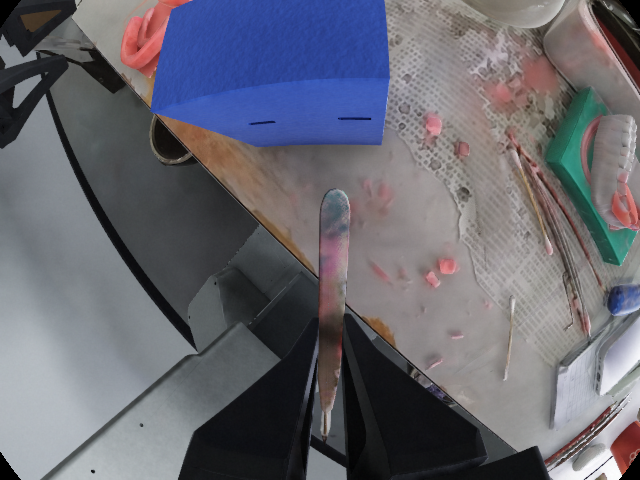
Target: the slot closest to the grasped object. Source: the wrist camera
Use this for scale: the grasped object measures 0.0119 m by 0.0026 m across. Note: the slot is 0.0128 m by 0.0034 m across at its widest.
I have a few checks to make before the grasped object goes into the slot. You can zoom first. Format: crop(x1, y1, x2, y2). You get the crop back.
crop(240, 90, 470, 320)
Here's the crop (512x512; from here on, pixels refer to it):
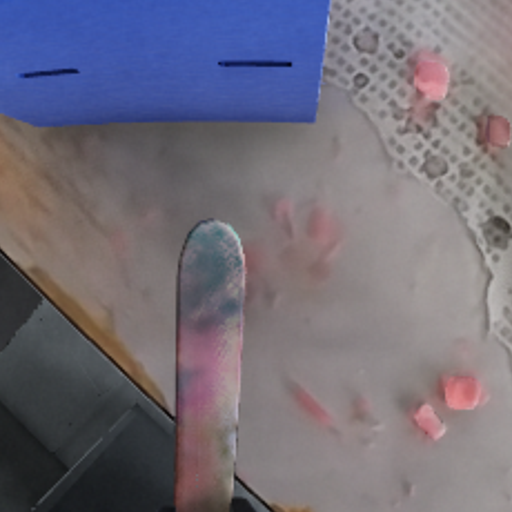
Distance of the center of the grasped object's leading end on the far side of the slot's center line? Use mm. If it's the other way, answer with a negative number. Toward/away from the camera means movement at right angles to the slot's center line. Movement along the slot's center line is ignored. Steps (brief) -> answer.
Leading end at (213, 218), slot at (255, 63)
Gap along the axis ≈ 27.5 mm
Pushed straight in, it lands at (216, 64)
Its miss has a component of 2.1 px further from the camera
Scale that way ≈ 1.56 px/mm
Offset = 2.1 / 1.56 = 1.3 mm
Answer: 1.3
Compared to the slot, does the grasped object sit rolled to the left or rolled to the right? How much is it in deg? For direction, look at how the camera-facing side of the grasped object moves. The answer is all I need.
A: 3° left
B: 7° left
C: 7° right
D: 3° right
C
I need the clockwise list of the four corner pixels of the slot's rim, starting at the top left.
(217, 61), (292, 61), (292, 67), (220, 66)
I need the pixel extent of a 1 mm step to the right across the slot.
5.8
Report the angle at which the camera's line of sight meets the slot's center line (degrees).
74°
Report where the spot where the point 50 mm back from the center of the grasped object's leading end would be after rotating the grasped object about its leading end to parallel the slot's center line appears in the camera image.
(203, 487)
